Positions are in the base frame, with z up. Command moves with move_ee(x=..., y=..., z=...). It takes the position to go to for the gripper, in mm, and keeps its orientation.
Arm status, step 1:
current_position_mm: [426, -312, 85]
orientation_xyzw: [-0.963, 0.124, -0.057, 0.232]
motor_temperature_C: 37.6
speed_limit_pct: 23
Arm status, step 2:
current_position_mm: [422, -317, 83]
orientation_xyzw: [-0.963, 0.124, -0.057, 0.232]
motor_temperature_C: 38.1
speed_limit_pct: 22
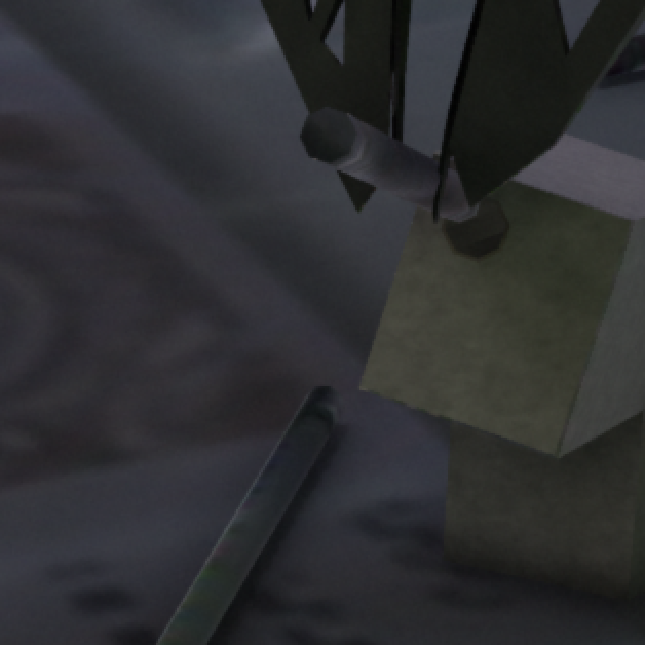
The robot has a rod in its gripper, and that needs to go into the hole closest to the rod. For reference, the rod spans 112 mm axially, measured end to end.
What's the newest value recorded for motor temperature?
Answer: 38.1 C
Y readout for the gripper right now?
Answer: -317
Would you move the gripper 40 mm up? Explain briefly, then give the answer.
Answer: Now at [422, -317, 83]
Move by [0, 0, 40]
x: 422 + 0 = 422
y: -317 + 0 = -317
z: 83 + 40 = 123
Final answer: move_ee(x=422, y=-317, z=123)
